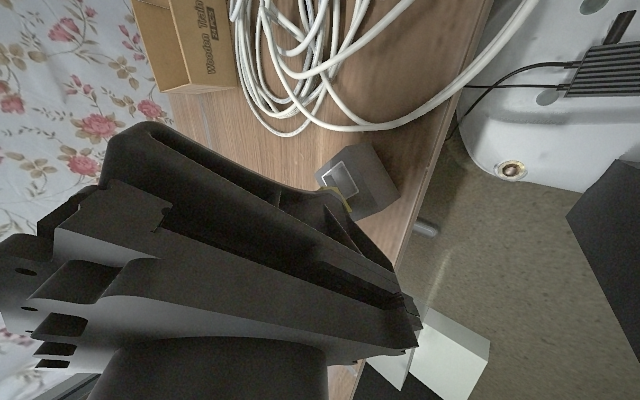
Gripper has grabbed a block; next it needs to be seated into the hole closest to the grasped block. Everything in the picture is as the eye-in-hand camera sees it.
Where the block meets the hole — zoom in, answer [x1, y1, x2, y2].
[280, 120, 410, 250]
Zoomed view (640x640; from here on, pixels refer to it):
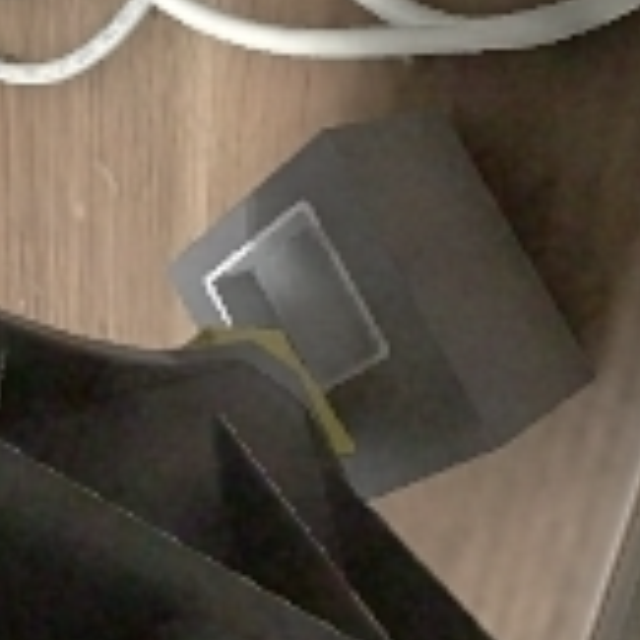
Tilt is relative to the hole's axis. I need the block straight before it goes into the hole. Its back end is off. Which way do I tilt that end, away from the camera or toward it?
Away from the camera.
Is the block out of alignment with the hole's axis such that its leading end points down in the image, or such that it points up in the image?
Down
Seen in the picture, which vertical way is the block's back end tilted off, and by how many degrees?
Up, 10.6°
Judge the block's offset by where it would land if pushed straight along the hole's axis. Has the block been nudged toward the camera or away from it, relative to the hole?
Away from it
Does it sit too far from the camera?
Yes.
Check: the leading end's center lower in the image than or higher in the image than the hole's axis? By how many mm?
16.3 mm lower
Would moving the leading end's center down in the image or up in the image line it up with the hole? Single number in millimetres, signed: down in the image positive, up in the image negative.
-16.3
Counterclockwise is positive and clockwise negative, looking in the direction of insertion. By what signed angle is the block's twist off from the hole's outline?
+9.3°
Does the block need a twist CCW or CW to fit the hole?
It needs a 9.3° twist CW.
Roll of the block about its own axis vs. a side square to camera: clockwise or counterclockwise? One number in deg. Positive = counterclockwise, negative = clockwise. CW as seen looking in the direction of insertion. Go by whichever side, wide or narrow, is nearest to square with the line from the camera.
27.0
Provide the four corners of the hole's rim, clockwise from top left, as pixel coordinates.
(209, 282), (303, 207), (383, 350), (279, 409)
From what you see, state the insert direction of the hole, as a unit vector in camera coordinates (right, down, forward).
[0.68, -0.30, 0.67]
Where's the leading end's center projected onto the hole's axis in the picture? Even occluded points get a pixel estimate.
(262, 324)
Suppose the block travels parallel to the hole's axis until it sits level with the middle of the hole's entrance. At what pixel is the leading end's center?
(292, 414)
